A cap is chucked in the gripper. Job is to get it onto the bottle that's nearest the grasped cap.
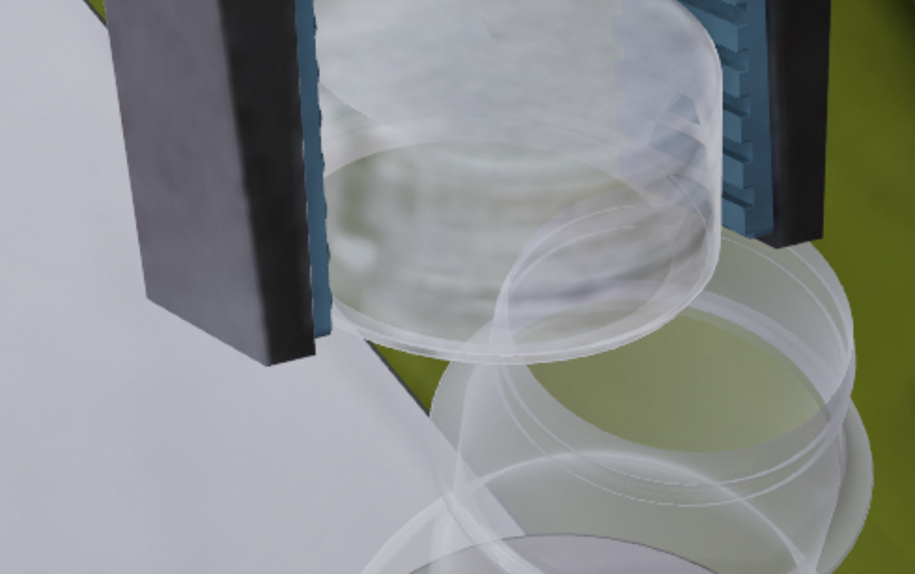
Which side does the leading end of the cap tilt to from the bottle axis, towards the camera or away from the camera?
Towards

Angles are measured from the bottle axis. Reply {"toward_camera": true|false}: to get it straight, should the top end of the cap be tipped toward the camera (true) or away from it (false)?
{"toward_camera": true}

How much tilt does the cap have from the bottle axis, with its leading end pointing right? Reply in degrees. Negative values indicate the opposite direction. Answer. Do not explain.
5.7

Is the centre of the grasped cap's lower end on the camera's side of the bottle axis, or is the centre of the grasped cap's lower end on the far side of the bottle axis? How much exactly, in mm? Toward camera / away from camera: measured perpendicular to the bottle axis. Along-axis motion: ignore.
7.0 mm to the camera's side

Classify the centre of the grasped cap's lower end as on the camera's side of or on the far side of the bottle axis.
Camera's side

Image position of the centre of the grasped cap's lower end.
(482, 240)

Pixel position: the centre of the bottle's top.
(676, 338)

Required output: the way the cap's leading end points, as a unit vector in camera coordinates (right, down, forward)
[-0.06, 0.85, 0.53]

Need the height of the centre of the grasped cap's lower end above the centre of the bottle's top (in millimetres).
15.5

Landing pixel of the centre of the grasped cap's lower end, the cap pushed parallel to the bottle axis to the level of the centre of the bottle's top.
(461, 352)
